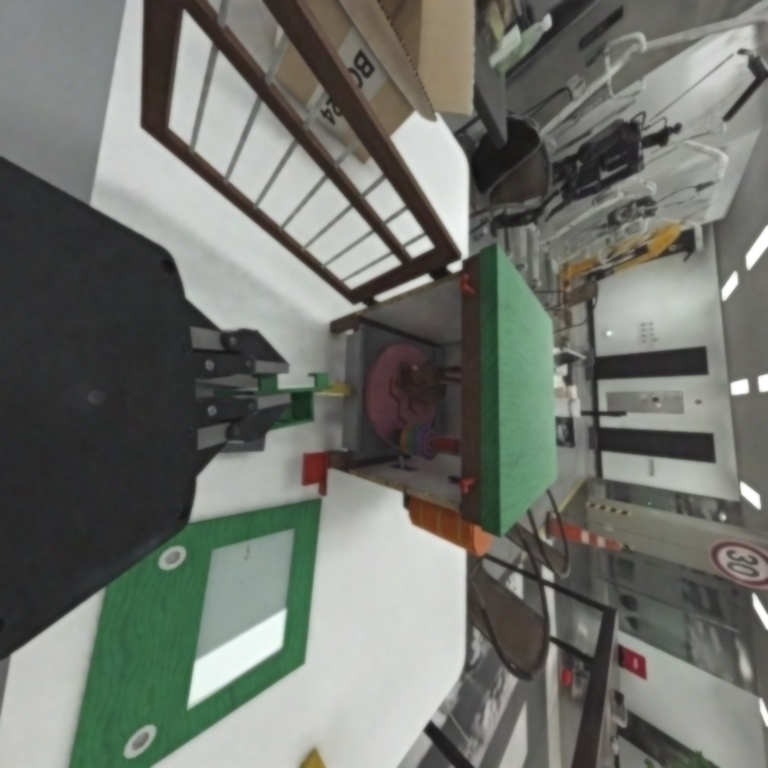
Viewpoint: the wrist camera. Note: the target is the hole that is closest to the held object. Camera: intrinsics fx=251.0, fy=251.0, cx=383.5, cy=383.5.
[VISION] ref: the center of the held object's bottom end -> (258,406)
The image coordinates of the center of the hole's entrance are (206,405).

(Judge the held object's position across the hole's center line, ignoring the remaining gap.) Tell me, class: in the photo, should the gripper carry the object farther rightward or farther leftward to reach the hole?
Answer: It should carry it farther leftward.
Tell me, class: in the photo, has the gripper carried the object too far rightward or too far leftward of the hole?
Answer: It has carried it too far rightward.
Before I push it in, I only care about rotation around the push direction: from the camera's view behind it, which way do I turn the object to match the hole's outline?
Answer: Clockwise
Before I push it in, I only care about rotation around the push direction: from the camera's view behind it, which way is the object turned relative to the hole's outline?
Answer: Counterclockwise
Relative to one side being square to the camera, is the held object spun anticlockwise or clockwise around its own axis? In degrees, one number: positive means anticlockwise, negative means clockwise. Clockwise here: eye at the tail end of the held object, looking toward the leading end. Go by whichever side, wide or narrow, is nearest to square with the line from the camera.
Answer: 11
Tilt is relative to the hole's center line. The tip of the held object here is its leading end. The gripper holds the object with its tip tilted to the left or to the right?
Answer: The tip is tilted to the left.
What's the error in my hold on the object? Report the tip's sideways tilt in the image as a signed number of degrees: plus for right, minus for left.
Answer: -12°
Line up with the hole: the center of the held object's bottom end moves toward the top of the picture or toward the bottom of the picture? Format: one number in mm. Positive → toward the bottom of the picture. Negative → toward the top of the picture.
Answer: -1
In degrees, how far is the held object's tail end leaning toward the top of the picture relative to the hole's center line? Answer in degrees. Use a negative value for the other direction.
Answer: -1
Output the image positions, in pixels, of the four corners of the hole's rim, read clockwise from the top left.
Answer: (152,375), (255,388), (249,429), (142,427)
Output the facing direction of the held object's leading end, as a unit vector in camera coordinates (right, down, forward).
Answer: [-0.83, 0.01, 0.55]
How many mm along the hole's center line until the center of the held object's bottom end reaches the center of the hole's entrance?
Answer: Can't tell exactly when looking along the axis: roughly 24 to 49 mm. A look from the side would help.
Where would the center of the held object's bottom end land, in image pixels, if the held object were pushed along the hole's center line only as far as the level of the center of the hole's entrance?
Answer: (247,406)
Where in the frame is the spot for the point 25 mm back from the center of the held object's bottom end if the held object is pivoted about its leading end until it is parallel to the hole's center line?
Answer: (269,407)
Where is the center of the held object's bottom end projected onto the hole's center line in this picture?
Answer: (214,405)
